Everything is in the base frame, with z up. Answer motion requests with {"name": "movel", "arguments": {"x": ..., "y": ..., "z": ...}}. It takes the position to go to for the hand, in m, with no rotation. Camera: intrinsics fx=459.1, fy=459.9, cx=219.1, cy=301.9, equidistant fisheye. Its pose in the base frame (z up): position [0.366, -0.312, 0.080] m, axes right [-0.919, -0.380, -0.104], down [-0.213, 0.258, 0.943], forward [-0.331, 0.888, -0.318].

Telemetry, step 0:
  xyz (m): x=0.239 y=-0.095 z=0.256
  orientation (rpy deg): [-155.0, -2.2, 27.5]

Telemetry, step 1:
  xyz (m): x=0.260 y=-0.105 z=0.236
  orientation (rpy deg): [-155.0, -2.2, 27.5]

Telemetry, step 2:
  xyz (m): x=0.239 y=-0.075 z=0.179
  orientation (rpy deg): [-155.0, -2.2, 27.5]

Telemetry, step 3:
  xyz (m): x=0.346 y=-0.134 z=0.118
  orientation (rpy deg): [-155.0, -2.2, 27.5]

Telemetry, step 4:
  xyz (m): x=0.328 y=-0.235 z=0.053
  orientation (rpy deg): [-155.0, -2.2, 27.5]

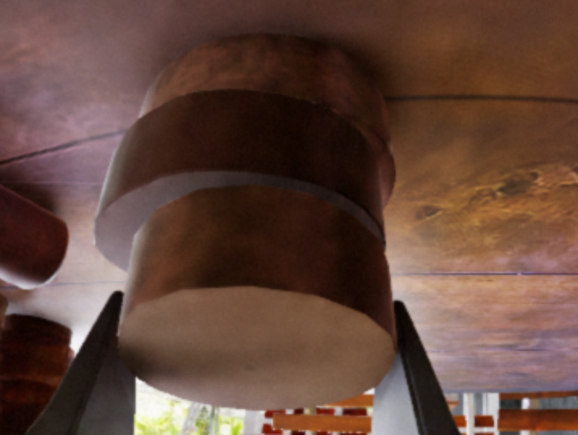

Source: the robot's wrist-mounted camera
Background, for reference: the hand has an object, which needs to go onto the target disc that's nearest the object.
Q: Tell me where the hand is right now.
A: x=0.328 y=-0.235 z=0.053

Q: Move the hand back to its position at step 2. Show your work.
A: Now at x=0.328 y=-0.235 z=0.053
Move by x=-0.089 y=0.160 z=0.126
x: 0.328 - 0.089 = 0.239
y: -0.235 + 0.160 = -0.075
z: 0.053 + 0.126 = 0.179
Final answer: {"name": "movel", "arguments": {"x": 0.239, "y": -0.075, "z": 0.179}}

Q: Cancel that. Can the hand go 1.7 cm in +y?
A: {"name": "movel", "arguments": {"x": 0.328, "y": -0.218, "z": 0.053}}
